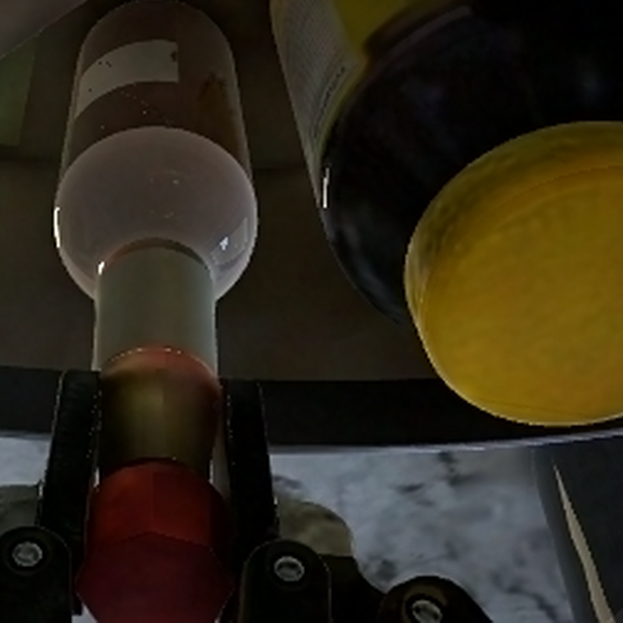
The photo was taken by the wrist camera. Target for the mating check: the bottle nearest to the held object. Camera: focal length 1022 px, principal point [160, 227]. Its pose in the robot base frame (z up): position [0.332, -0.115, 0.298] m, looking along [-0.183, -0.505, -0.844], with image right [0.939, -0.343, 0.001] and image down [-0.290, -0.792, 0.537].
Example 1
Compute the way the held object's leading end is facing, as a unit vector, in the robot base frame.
[-0.01, -0.06, -1.00]
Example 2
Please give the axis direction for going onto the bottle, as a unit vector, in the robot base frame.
[0.00, 0.00, -1.00]
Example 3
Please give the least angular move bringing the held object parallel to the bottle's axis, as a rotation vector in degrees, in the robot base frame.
[4, -1, 0]
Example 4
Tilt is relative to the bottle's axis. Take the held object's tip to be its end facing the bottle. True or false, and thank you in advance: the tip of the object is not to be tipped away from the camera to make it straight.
True
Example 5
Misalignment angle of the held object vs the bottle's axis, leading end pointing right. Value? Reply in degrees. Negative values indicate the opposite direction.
1
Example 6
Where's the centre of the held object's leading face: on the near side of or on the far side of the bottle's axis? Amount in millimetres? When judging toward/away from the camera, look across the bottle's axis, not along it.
Near side, 0.1 mm
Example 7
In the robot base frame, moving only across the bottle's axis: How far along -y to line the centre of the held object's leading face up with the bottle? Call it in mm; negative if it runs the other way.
0.0
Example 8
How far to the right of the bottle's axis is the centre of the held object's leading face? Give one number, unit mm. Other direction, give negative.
0.3
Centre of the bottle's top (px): [154, 496]
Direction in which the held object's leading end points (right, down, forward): [0.01, -0.48, 0.88]
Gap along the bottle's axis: 5.0 mm
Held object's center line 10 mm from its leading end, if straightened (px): [155, 569]
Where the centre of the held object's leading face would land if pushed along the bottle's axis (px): [155, 495]
